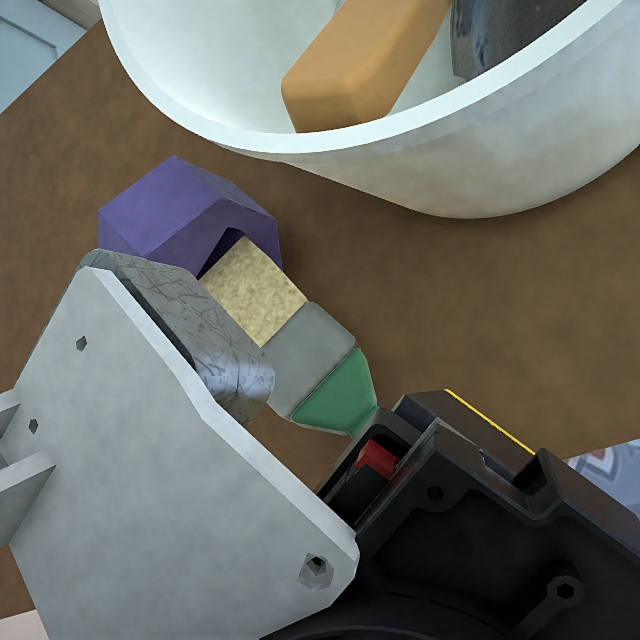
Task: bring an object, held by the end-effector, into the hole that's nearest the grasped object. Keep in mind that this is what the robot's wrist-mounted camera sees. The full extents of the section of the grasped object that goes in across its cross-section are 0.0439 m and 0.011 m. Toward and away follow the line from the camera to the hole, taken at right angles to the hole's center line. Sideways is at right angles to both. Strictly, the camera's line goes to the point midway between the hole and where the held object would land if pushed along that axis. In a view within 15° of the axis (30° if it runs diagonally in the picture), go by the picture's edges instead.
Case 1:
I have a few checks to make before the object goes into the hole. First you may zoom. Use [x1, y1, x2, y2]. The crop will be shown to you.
[60, 160, 410, 510]
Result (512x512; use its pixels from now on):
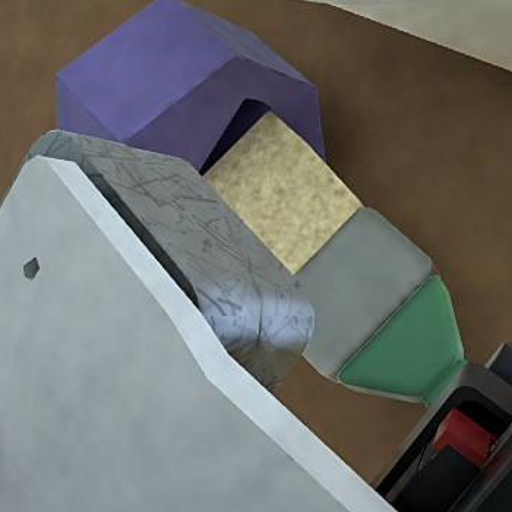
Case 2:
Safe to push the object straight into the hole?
Not yet. Roll the object 21 degrees anticlockwise, as seen from its rear end. Then guide it straight in.
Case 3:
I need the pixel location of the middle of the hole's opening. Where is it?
x=219, y=166
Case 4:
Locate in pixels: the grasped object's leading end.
x=219, y=166
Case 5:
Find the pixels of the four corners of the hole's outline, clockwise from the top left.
x=245, y=96, x=274, y=106, x=195, y=229, x=165, y=225
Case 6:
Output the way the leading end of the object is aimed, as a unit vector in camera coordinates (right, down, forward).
[-0.67, -0.59, 0.45]
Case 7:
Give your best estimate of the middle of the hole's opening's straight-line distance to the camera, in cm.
25.5 cm
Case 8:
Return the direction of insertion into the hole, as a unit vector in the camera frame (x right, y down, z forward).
[-0.66, -0.61, 0.45]
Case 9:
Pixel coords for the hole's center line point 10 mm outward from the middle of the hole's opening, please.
x=239, y=185
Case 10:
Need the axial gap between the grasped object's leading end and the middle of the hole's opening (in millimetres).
0.5 mm
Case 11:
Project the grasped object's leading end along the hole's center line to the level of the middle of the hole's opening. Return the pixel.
x=218, y=165
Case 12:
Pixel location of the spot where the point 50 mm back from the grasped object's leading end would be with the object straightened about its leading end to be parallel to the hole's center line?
x=327, y=272
